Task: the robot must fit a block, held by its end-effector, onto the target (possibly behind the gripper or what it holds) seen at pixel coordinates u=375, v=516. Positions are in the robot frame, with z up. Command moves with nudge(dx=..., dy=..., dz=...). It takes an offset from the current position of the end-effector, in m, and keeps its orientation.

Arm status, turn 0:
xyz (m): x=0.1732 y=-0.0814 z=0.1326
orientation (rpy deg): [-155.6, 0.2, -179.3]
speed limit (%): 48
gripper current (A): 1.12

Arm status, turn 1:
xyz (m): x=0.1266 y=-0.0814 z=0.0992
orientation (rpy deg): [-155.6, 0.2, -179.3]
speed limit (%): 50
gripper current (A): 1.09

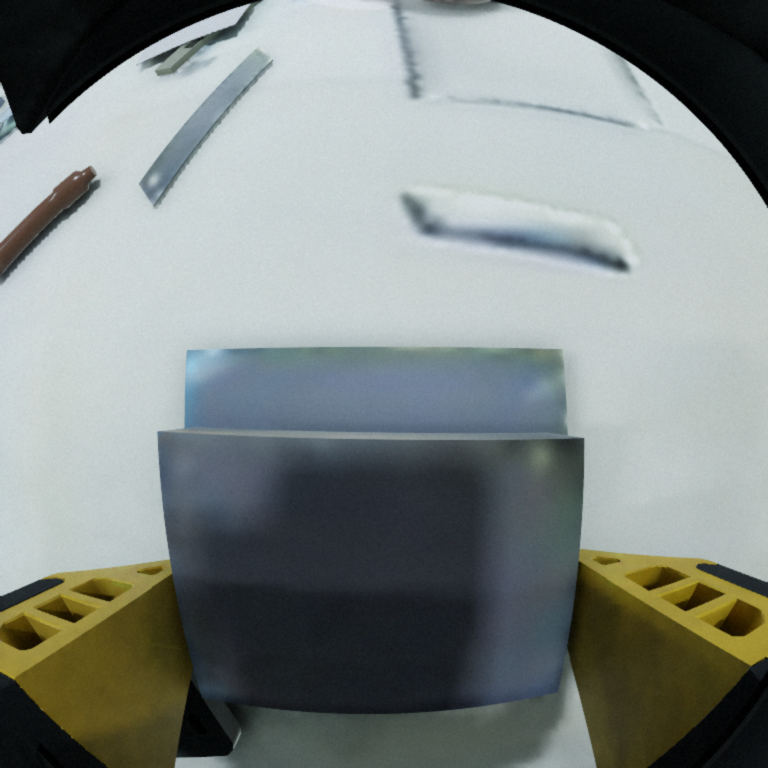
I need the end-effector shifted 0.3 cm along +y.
nudge(dx=0.0000, dy=0.0030, dz=0.0000)
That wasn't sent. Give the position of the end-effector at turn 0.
x=0.1732 y=-0.0814 z=0.1326
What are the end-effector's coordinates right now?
x=0.1266 y=-0.0814 z=0.0992
